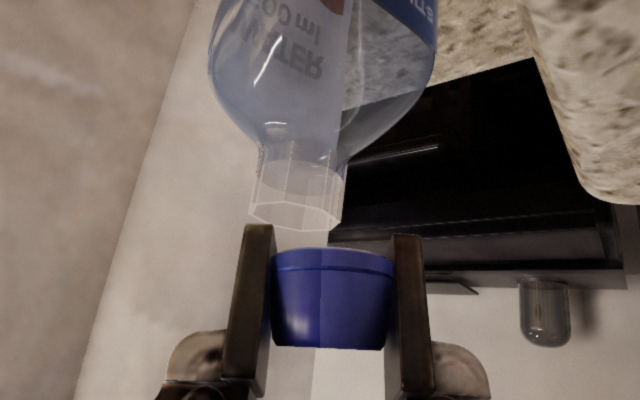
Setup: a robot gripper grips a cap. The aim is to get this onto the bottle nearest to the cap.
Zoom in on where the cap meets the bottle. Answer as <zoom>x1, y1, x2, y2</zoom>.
<zoom>180, 50, 530, 400</zoom>
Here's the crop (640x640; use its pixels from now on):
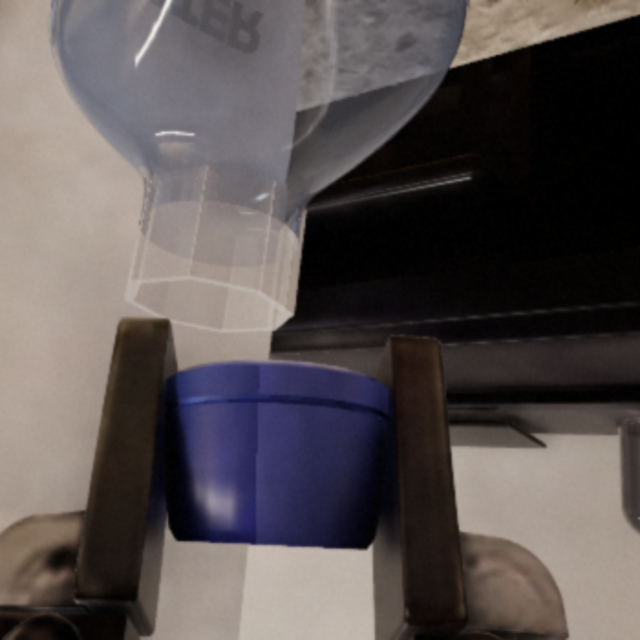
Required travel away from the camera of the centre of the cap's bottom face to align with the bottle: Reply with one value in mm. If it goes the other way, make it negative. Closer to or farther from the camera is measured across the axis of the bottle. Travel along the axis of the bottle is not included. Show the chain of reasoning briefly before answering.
Leading end at (276, 384), bottle at (208, 307)
Gap along the axis ≈ 11.0 mm
Pushed straight on, it lands at (285, 311)
Its miss has a component of 7.1 px toward the camera
Scale that way ≈ 2.02 px/mm
Offset = 7.1 / 2.02 = 3.5 mm
Answer: 3.5
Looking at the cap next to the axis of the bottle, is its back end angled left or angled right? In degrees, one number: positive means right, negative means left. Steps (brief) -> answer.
Leading end at (276, 384)
20 mm back along its center line: (271, 533)
If it were straight, that would be at (258, 532)
The difference has a component of 12.6 px right
At about 7.54 px/mm, that's 12.6 / 7.54 = 1.7 mm
Its back end leans asin(1.7 / 20) = 5° that way, so its leading end points left
Answer: 5
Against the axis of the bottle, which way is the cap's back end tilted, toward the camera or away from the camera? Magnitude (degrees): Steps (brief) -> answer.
If it were straight, the cap would be seen about 78° from end-on
It's seen about 78° from end-on
Its back end leans 78 - 78 = 0°
Answer: 0 deg
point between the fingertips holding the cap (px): (276, 361)
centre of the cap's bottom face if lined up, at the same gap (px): (196, 378)
